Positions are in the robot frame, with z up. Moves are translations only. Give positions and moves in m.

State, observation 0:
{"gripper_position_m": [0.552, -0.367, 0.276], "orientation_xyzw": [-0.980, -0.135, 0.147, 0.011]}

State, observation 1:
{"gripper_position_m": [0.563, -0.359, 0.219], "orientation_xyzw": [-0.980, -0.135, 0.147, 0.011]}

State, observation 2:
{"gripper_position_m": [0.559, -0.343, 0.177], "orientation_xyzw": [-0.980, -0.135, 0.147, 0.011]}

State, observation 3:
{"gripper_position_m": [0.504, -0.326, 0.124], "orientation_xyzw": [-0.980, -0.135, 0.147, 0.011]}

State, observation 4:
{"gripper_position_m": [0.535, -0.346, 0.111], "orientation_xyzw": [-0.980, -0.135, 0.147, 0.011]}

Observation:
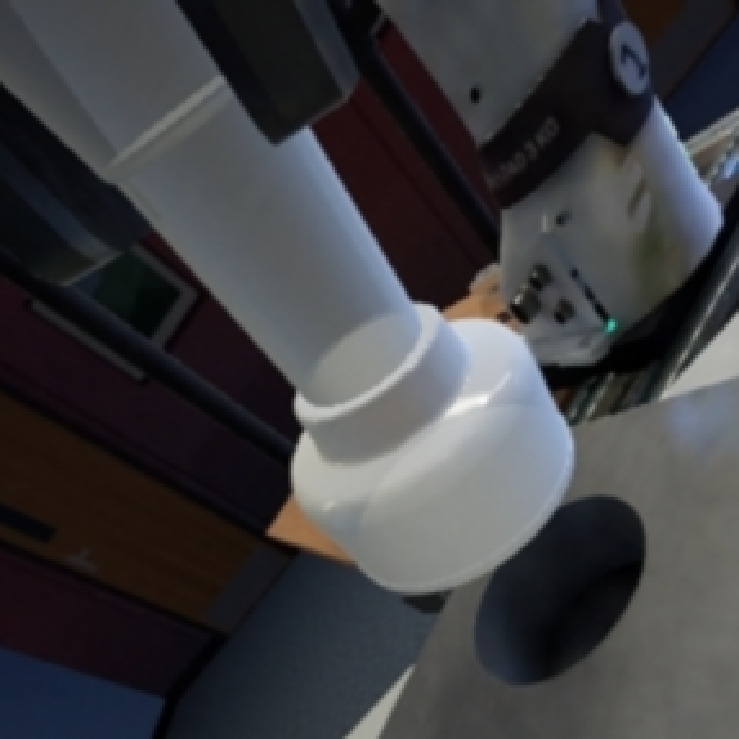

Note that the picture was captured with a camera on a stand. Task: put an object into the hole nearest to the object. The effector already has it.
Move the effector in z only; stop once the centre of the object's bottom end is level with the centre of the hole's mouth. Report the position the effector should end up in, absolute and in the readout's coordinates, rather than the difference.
[0.535, -0.346, 0.088]
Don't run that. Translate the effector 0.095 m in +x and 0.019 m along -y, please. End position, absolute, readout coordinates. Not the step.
[0.630, -0.365, 0.111]
